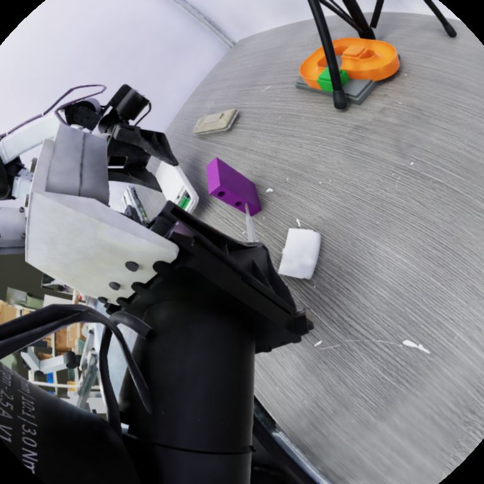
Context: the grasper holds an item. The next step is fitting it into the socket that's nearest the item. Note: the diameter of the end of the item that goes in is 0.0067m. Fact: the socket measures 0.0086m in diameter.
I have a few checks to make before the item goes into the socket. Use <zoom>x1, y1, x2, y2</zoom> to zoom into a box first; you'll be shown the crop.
<zoom>190, 160, 290, 260</zoom>
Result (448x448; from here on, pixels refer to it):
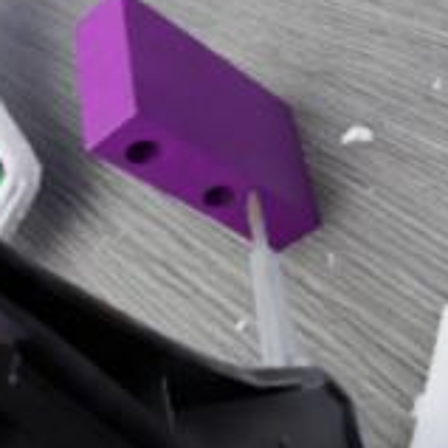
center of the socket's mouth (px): (219,196)
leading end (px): (251,193)
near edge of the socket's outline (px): (217,186)
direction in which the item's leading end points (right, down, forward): [-0.11, -0.76, 0.64]
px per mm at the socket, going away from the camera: 2.4

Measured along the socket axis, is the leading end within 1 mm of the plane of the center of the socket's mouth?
yes
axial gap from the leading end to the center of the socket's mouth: 0.9 mm
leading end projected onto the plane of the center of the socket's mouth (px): (250,191)
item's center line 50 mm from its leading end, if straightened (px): (287,364)

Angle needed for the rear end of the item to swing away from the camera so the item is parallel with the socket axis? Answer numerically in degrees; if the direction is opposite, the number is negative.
12
